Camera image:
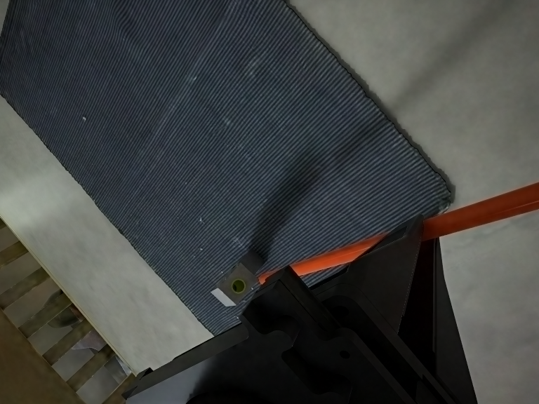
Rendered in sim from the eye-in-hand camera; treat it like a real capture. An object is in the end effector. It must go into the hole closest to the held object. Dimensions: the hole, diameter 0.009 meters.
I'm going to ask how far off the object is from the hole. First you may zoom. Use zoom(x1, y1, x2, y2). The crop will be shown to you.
zoom(200, 240, 310, 350)
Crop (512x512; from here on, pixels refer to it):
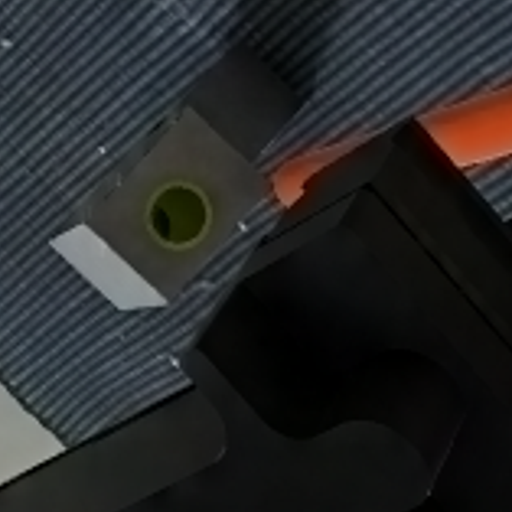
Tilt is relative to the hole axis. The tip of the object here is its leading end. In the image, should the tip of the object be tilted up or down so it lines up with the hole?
up
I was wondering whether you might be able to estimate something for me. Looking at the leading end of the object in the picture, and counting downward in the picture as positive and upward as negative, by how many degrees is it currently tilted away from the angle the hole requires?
+4°
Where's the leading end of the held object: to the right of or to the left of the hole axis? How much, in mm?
17.9 mm right
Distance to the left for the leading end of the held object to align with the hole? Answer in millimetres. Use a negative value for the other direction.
17.9
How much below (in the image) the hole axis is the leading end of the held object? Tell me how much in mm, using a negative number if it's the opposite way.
-4.5
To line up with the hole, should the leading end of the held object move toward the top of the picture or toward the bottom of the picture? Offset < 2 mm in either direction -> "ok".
down
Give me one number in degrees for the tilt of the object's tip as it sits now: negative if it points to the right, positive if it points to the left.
+13°
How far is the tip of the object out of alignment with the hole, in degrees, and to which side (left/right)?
13 degrees, left
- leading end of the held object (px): x=297, y=185
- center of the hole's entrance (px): x=178, y=215
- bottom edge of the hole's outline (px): x=178, y=243
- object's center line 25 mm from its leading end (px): x=370, y=162
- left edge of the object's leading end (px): x=274, y=183
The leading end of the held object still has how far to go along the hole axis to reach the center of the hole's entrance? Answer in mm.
Hard to tell when looking along the axis: about 0 to 13 mm. A side view would settle it.
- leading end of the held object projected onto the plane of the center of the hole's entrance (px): x=286, y=189
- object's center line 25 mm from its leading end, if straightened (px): x=333, y=172
